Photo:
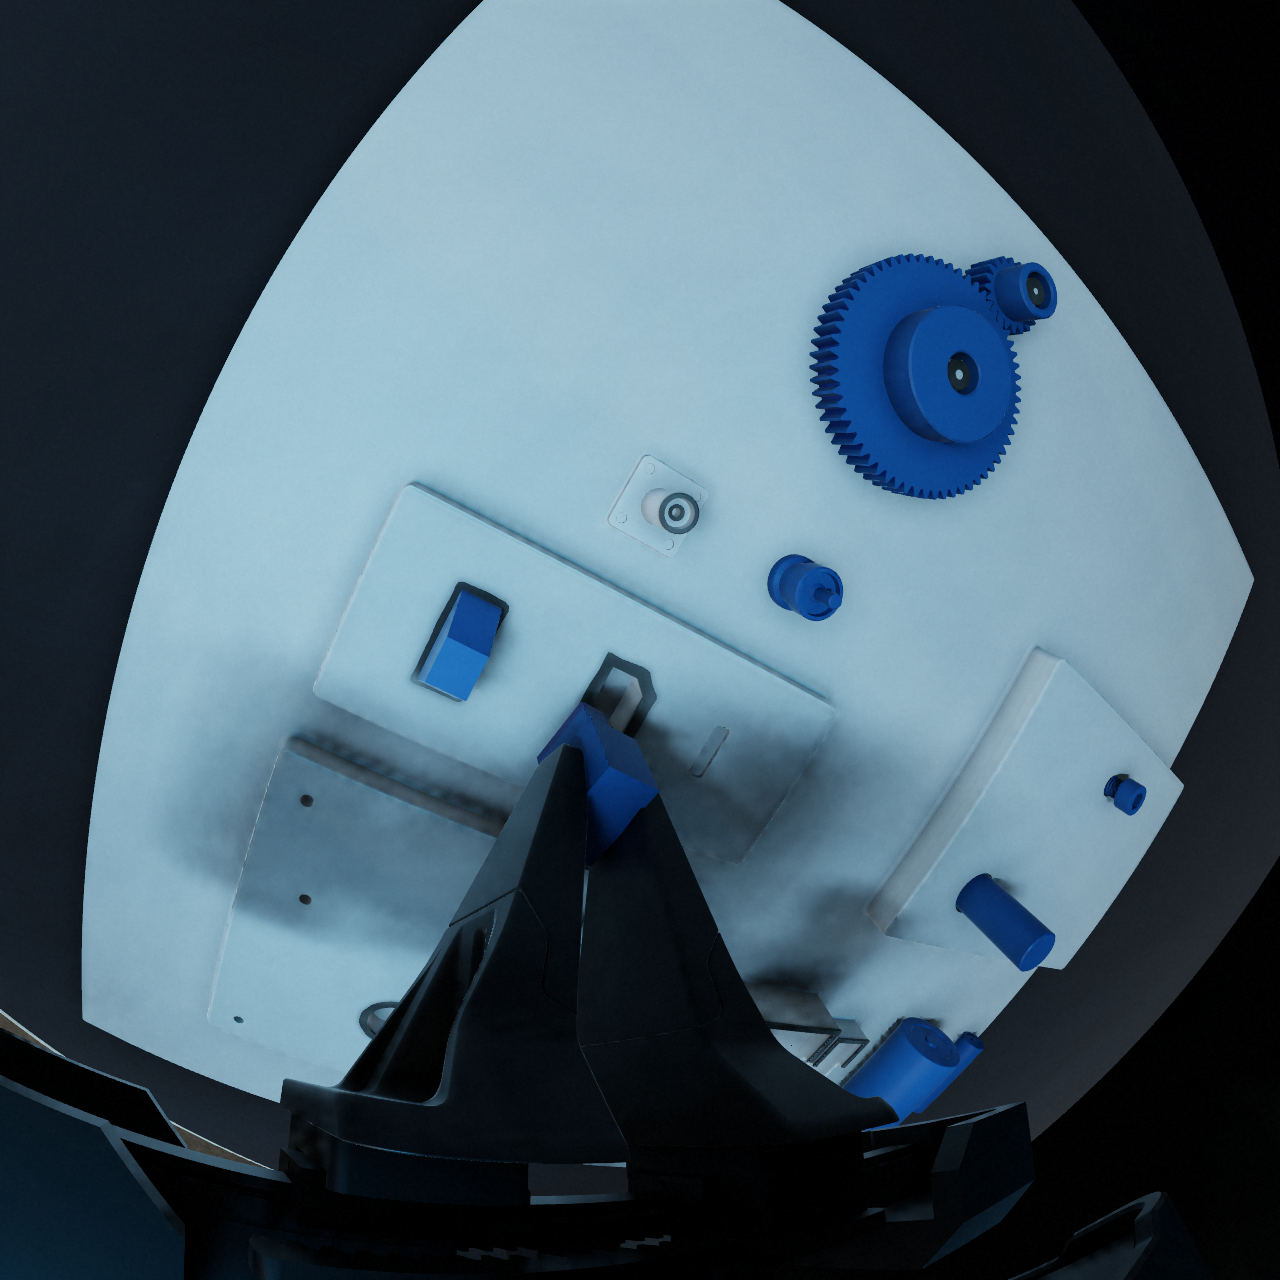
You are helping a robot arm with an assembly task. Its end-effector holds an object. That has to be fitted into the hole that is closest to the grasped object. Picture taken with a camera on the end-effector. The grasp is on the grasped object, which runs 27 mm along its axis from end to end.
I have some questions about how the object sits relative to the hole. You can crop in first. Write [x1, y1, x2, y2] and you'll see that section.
[450, 610, 710, 870]
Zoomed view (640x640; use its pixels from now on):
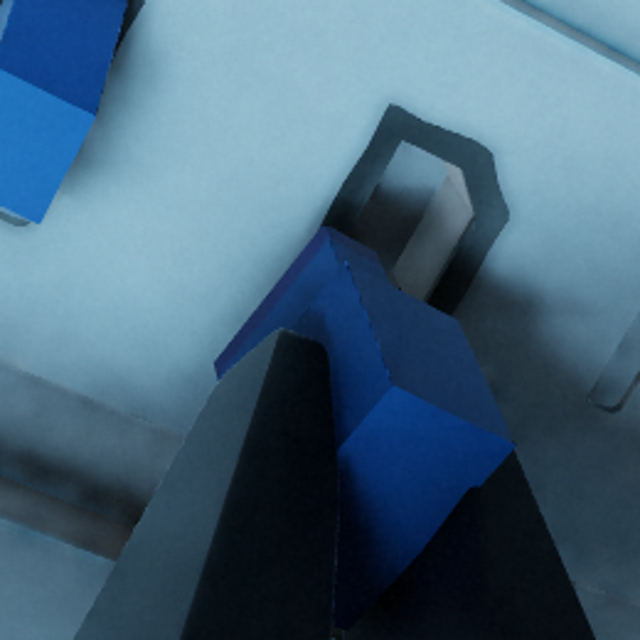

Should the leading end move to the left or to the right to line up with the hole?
Right

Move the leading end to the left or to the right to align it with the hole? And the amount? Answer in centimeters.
Right, 1.01 cm

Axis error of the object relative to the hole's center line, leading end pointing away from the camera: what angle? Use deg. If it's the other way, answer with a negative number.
-9

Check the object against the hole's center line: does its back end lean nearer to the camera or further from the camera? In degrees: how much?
Further, 9°

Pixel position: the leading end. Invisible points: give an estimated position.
x=303, y=313

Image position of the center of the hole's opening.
x=399, y=249

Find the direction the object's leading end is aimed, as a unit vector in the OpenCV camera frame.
[-0.26, -0.43, 0.86]

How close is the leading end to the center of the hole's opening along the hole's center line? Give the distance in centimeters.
0.69 cm

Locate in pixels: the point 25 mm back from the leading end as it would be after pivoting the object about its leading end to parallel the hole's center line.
x=352, y=458

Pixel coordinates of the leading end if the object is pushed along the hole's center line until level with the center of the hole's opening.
x=292, y=281

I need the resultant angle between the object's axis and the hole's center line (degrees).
9°
